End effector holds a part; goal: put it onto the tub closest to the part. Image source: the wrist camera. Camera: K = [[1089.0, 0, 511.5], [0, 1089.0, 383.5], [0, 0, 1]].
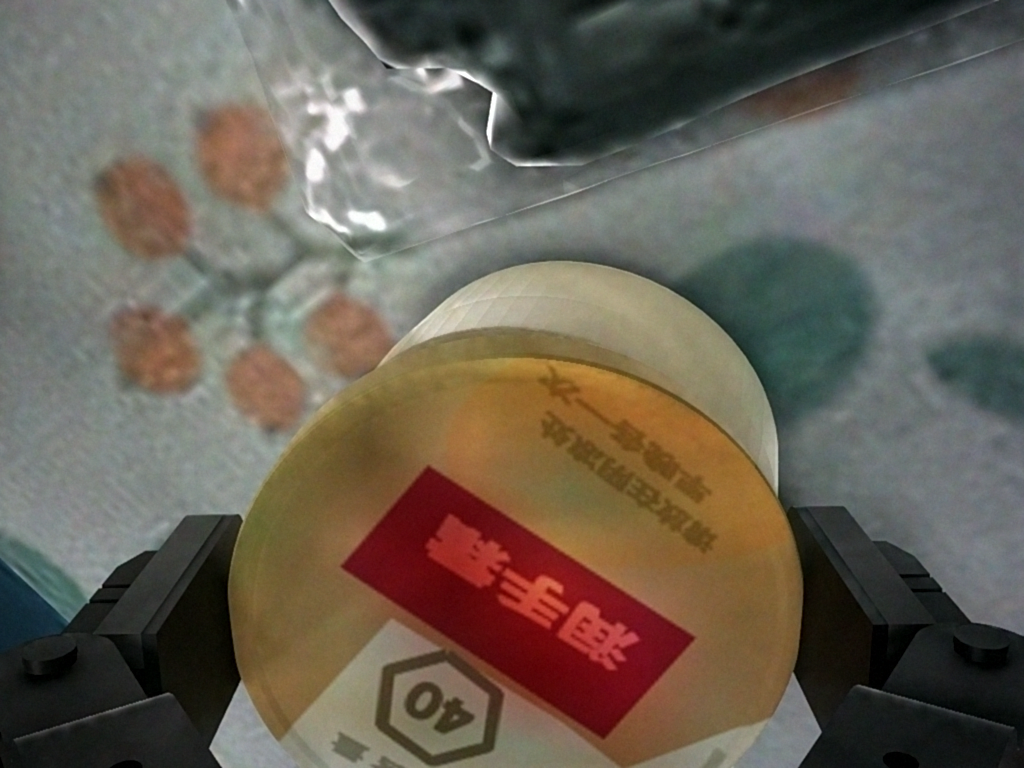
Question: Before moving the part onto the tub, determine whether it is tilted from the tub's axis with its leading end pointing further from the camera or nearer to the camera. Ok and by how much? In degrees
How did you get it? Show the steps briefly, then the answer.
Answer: Leading end at (515, 588)
10 mm back along its center line: (515, 629)
If it were straight, that would be at (493, 636)
The difference has a component of 13.4 px nearer to the camera
At about 5.47 px/mm, that's 13.4 / 5.47 = 2.4 mm
Its tail end leans asin(2.4 / 10) = 14° that way, so its leading end points further from the camera
Answer: further, 14°
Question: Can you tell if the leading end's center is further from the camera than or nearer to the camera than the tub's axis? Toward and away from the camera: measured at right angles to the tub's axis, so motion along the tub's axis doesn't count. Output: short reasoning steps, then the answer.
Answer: Leading end at (515, 588), tub at (536, 533)
Gap along the axis ≈ 13.2 mm
Pushed straight on, it lands at (541, 531)
Its miss has a component of 4.3 px nearer to the camera
Scale that way ≈ 5.16 px/mm
Offset = 4.3 / 5.16 = 0.8 mm
Answer: nearer
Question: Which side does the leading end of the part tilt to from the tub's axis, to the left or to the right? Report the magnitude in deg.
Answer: left, 13°
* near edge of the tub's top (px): (620, 351)
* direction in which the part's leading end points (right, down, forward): [0.00, -0.36, 0.93]
